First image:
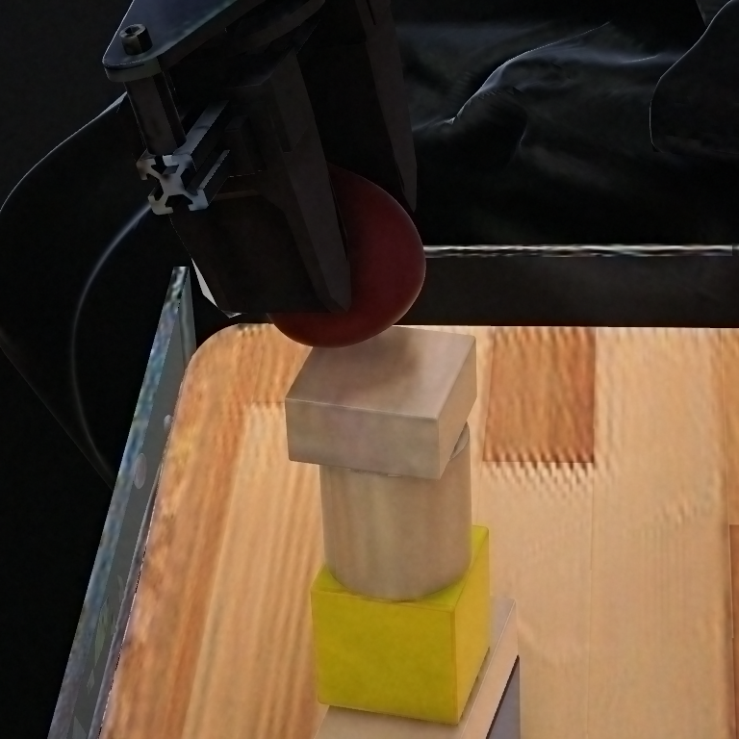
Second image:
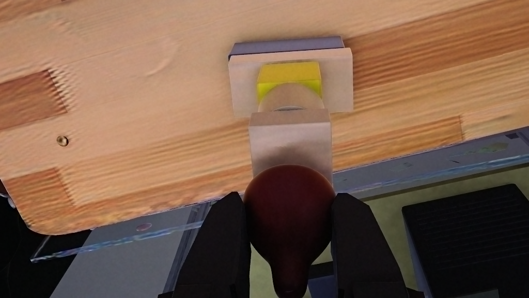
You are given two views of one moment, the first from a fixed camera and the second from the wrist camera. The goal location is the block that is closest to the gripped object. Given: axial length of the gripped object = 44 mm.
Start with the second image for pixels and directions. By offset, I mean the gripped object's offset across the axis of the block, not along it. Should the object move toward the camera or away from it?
toward
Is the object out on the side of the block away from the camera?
Yes
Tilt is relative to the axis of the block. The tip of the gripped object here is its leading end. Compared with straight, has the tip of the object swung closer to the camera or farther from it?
closer
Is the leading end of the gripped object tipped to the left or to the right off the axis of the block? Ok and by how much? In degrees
left, 1°
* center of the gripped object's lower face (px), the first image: (364, 317)
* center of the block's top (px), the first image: (381, 365)
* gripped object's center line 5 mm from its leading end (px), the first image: (353, 295)
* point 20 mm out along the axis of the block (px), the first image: (377, 274)
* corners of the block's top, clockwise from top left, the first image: (328, 315), (477, 333), (437, 418), (282, 398)
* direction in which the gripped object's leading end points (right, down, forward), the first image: [0.41, 0.82, 0.40]
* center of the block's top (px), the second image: (291, 162)
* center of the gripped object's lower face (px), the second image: (289, 183)
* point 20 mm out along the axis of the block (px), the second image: (291, 189)
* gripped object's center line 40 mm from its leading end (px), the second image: (290, 289)
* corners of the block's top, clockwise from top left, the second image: (247, 126), (331, 121), (333, 196), (254, 200)
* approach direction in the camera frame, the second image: [0.05, -0.42, 0.91]
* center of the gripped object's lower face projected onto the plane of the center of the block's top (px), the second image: (289, 170)
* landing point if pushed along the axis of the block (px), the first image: (366, 360)
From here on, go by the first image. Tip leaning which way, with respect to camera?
Toward the camera.
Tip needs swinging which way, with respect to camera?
Away from the camera.
